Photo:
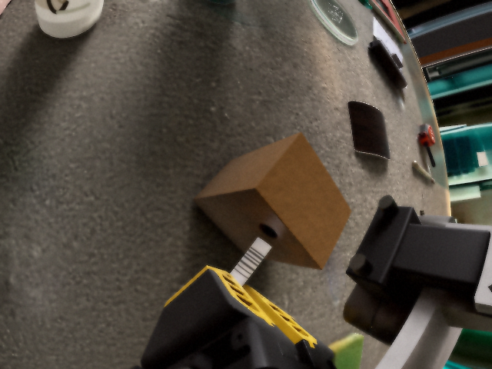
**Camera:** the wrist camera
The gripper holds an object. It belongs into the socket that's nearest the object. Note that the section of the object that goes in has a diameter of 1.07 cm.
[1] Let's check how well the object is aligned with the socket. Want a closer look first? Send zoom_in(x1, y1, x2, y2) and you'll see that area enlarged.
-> zoom_in(220, 200, 320, 300)
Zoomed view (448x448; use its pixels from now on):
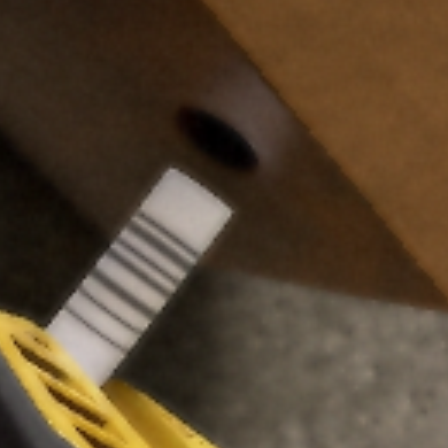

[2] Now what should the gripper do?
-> Swing the object's rear end 15 degrees towards the camera, pivoting on its leading end. Shift the object 2.4 mm left and 4.7 mm towards the camera. Then push it straight in.

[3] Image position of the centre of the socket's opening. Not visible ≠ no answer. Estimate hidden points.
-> (215, 139)

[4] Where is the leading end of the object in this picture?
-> (201, 190)

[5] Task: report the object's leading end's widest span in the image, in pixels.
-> 77 px

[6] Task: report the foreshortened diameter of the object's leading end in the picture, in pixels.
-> 7 px

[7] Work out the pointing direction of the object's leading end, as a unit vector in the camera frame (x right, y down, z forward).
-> [0.60, -0.76, 0.23]

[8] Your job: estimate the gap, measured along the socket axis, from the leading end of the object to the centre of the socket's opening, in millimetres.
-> 5.5 mm

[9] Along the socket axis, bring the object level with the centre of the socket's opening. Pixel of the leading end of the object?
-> (222, 160)
